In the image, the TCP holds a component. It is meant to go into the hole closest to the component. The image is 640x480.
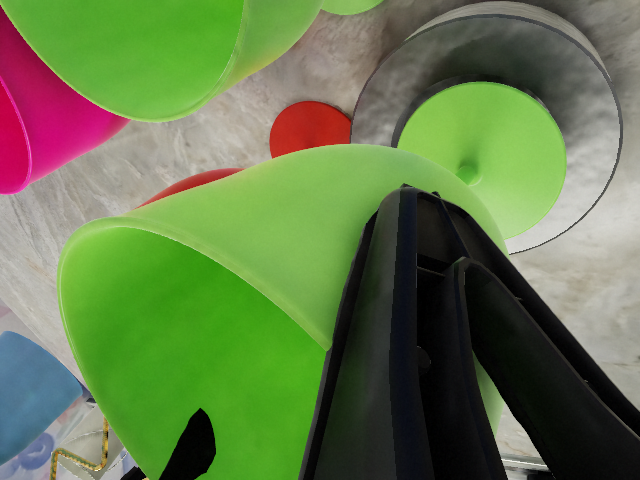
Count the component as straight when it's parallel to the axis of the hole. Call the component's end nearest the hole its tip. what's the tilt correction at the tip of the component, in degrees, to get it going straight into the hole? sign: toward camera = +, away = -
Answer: +6°
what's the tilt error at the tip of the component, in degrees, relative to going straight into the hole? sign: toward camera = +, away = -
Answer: -6°
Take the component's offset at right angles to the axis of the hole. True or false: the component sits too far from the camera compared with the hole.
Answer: False
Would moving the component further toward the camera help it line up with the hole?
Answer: No
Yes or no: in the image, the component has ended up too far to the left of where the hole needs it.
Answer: No
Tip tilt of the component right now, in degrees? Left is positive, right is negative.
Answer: -10°
